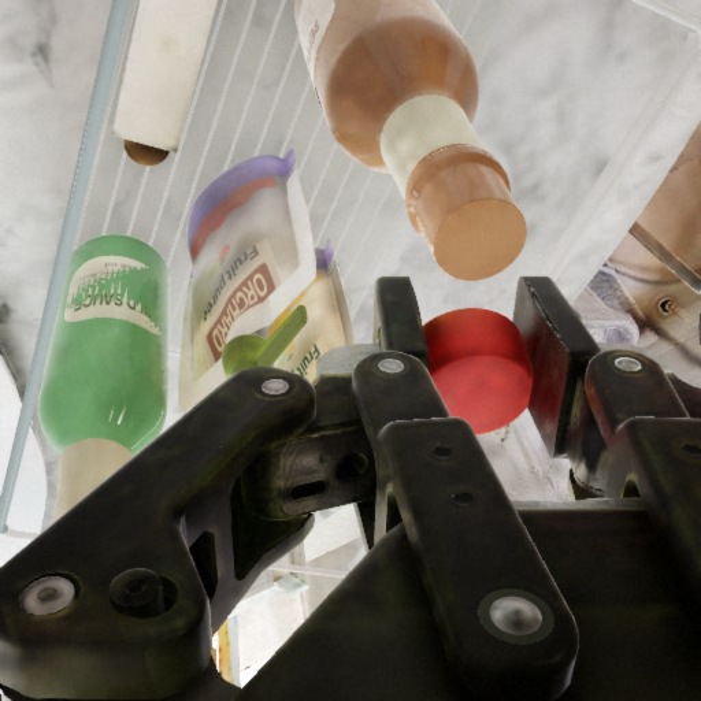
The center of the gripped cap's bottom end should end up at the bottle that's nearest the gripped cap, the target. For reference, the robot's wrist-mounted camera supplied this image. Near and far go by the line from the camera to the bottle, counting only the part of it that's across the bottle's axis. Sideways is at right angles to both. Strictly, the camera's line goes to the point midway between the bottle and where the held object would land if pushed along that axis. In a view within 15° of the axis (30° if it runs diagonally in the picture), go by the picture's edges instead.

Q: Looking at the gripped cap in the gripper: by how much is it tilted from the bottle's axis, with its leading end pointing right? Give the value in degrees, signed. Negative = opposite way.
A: +7.8
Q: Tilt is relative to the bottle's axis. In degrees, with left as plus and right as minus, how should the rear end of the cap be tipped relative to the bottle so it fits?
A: -7.8°
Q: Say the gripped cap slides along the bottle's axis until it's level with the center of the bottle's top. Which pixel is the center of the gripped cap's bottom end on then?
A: [431, 270]
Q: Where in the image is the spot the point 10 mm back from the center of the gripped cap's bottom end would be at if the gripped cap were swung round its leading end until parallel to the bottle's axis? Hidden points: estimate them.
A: [476, 385]
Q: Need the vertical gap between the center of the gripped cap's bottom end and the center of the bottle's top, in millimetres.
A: 30.7 mm
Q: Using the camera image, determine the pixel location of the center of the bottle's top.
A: [480, 241]
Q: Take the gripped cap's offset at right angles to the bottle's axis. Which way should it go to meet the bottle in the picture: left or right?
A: Right
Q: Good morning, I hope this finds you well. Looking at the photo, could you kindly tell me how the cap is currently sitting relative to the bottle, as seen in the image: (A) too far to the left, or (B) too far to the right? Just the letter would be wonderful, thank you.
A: A
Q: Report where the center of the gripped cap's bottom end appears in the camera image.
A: [463, 353]
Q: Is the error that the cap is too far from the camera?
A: Yes
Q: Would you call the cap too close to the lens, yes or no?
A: No
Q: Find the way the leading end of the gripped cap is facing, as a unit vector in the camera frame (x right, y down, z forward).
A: [-0.03, -0.69, 0.72]
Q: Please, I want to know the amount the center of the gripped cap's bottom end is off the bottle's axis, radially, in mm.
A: 13.2 mm
